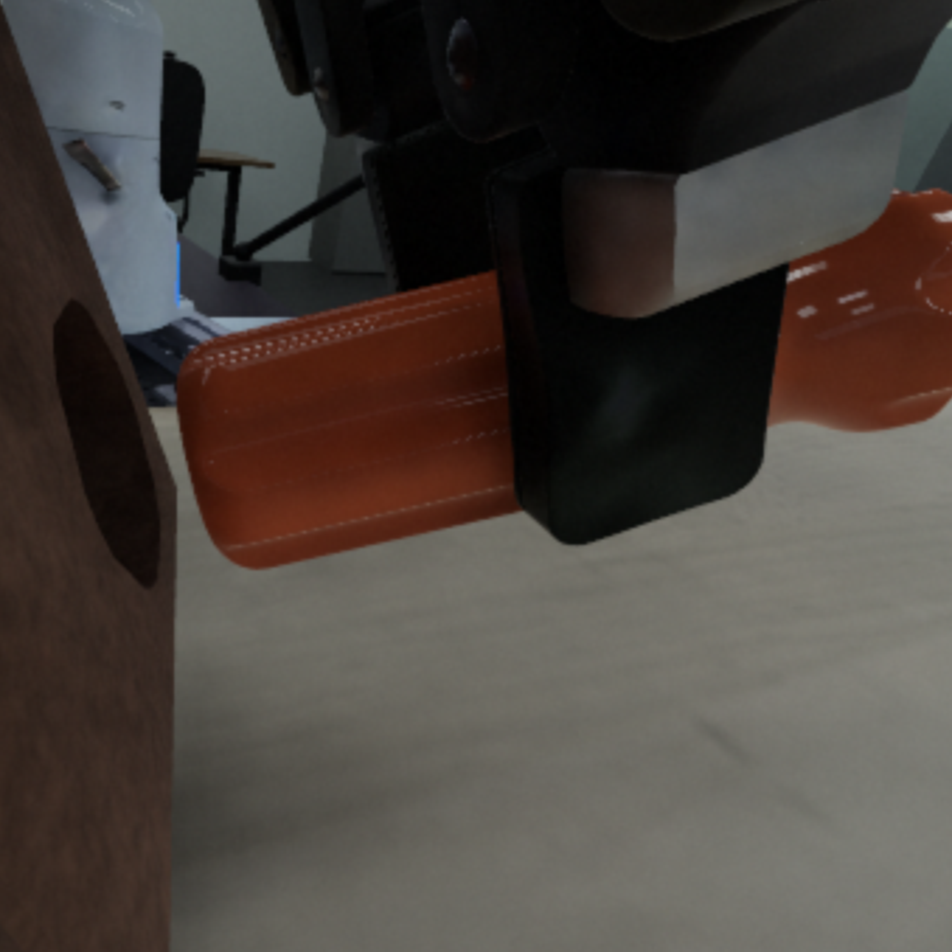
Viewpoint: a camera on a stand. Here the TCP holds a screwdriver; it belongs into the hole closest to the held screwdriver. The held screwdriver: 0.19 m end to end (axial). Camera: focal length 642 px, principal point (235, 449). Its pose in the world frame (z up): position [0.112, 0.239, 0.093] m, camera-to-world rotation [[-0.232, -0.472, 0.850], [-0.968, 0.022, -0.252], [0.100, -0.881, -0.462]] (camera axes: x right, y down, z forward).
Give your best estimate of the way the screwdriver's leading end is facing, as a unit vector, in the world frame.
[0.15, 0.94, -0.31]

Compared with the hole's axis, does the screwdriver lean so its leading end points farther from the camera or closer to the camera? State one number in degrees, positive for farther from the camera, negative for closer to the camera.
-1.3

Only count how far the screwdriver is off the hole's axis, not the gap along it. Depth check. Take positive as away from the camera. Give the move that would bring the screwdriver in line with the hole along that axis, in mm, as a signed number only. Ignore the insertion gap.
-5

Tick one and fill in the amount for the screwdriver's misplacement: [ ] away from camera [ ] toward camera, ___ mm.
Away from camera, 5 mm

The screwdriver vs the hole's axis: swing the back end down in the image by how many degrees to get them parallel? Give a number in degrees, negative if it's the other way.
-1.7

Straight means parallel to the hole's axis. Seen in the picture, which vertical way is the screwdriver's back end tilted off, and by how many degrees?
Down, 1.7°

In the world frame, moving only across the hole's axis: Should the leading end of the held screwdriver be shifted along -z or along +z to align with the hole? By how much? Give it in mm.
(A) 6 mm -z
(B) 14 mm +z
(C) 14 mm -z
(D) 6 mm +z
D

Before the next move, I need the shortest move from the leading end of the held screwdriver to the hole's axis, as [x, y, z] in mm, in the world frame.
[-1.6, 2.5, 6.0]

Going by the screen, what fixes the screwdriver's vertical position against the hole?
Bring it higher

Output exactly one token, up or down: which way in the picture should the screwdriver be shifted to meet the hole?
up
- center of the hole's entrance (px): (115, 443)
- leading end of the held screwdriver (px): (194, 463)
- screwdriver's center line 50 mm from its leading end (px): (590, 371)
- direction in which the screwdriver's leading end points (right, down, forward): [-0.97, 0.23, 0.03]
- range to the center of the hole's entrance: 7.7 cm
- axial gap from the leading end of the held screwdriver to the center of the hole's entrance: 8 mm
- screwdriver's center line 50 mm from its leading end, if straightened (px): (592, 358)
